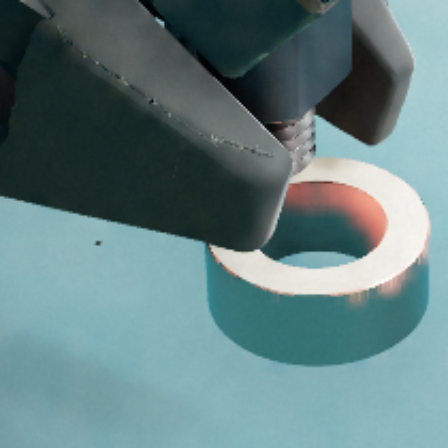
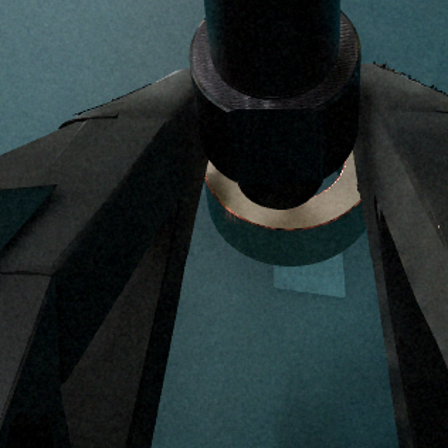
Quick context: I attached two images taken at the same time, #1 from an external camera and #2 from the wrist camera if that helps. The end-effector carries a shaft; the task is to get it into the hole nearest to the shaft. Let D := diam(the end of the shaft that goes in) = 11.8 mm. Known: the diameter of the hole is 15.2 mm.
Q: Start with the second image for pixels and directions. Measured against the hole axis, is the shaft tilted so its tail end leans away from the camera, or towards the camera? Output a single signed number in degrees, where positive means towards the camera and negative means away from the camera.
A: -0.4
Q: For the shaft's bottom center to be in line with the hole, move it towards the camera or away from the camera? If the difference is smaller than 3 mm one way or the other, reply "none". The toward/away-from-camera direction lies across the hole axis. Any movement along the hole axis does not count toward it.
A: away
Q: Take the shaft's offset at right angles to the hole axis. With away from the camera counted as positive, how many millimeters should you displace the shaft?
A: 7.4 mm
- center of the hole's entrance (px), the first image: (316, 224)
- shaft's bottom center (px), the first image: (265, 158)
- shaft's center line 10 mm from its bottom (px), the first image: (263, 84)
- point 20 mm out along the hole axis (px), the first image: (312, 75)
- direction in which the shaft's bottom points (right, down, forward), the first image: [0.00, 0.74, 0.67]
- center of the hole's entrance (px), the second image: (290, 154)
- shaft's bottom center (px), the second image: (279, 178)
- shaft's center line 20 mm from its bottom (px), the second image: (274, 84)
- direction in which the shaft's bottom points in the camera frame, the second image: [0.05, 0.51, 0.86]
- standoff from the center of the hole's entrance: 5.3 mm
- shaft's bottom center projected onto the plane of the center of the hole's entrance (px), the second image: (280, 199)
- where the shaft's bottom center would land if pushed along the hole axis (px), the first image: (267, 196)
